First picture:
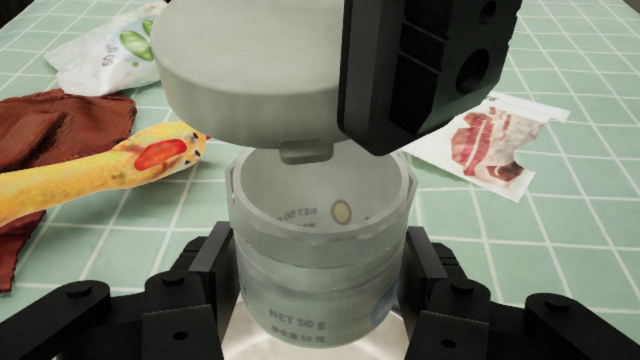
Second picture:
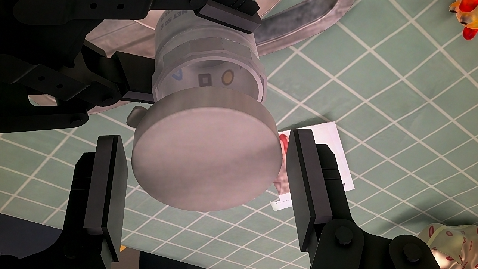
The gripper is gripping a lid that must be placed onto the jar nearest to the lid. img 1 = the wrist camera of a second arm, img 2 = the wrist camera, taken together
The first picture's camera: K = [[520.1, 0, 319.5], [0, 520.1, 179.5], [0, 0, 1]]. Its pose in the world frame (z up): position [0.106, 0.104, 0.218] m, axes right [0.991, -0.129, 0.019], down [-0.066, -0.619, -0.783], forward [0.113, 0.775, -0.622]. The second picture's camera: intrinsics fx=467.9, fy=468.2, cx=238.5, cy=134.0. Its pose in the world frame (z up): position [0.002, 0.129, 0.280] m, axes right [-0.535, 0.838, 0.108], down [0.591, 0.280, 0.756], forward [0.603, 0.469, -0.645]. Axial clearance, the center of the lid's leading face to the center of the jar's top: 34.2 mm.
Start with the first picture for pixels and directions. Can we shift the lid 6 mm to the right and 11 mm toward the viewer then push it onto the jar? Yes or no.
No. That move goes the wrong way. Tilt the lid's back end 4° to the right and 5° away from the viewer, pivoting on its leading end. Shift the lid 6 mm to the right and 11 mm away from the viewer. Then guide it straight on.
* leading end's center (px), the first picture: (296, 71)
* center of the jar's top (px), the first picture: (321, 171)
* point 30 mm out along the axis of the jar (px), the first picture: (324, 65)
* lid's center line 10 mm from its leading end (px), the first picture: (291, 25)
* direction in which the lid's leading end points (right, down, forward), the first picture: [0.05, 0.72, 0.69]
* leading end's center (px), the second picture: (202, 141)
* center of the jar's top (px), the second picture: (210, 97)
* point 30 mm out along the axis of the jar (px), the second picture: (216, 151)
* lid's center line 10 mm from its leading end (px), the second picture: (203, 161)
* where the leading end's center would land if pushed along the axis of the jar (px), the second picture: (197, 78)
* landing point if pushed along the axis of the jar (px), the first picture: (297, 200)
